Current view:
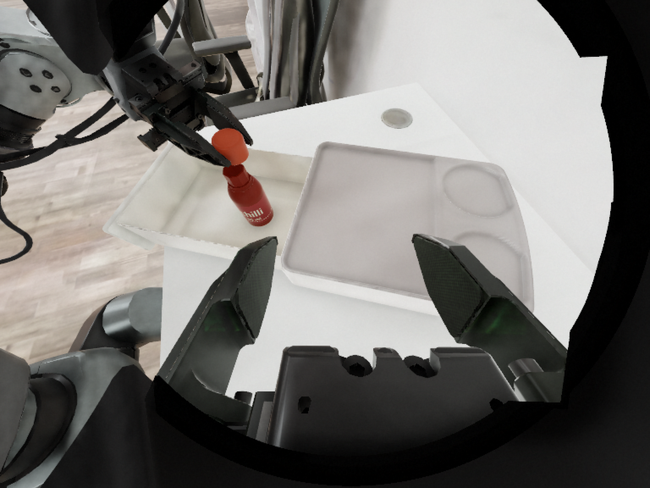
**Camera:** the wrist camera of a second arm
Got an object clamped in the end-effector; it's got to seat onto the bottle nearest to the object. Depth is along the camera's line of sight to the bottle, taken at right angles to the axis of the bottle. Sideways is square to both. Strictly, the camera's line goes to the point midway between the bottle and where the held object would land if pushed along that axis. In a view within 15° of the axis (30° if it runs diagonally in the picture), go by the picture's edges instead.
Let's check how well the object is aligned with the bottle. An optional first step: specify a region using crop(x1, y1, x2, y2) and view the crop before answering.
crop(180, 110, 280, 210)
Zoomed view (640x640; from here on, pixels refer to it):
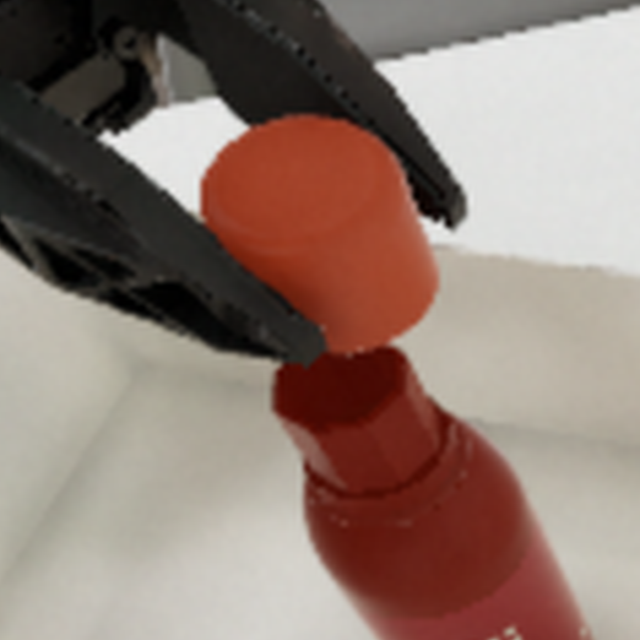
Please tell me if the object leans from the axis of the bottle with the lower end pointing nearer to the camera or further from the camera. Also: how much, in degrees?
Further, 4°
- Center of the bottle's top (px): [339, 381]
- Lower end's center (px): [347, 284]
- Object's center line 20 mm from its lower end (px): [296, 179]
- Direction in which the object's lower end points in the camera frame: [-0.05, 0.37, 0.93]
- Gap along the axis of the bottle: 0.0168 m
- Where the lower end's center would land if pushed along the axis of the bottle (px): [389, 363]
